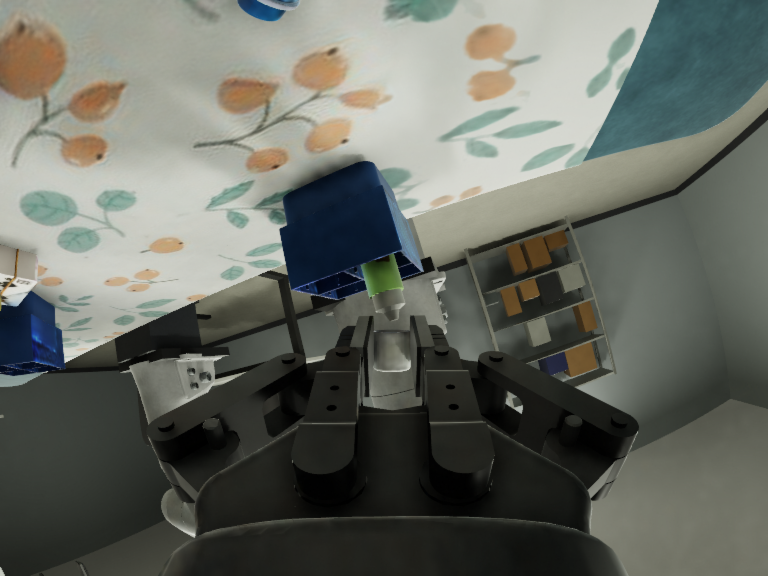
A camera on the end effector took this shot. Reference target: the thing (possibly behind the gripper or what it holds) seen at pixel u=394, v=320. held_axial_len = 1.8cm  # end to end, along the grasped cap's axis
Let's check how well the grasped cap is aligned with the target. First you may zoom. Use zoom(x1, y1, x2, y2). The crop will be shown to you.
zoom(340, 290, 440, 390)
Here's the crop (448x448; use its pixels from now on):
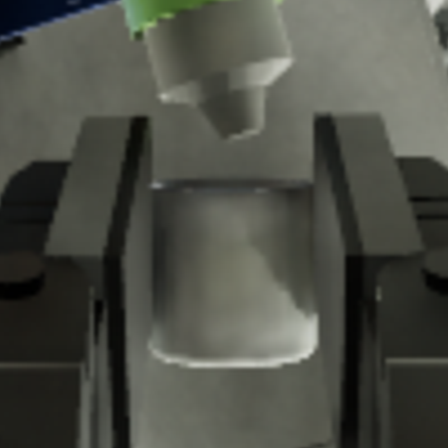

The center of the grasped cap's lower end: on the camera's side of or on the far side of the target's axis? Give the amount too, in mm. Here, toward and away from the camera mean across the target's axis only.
Hard to tell from this view: somewhere between 11.0 mm to the camera's side and 13.0 mm to the far side. I'd look again from closer, or from another side.

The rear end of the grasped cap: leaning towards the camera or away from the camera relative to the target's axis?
away

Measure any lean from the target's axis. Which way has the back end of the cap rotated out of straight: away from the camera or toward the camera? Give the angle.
Away from the camera, 8°
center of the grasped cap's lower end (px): (231, 183)
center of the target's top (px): (242, 135)
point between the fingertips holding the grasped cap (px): (233, 227)
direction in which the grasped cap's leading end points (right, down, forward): [-0.01, -1.00, 0.05]
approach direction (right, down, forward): [-0.27, -0.95, 0.19]
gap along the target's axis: 5.1 mm
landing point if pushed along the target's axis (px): (218, 137)
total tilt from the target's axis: 17 degrees
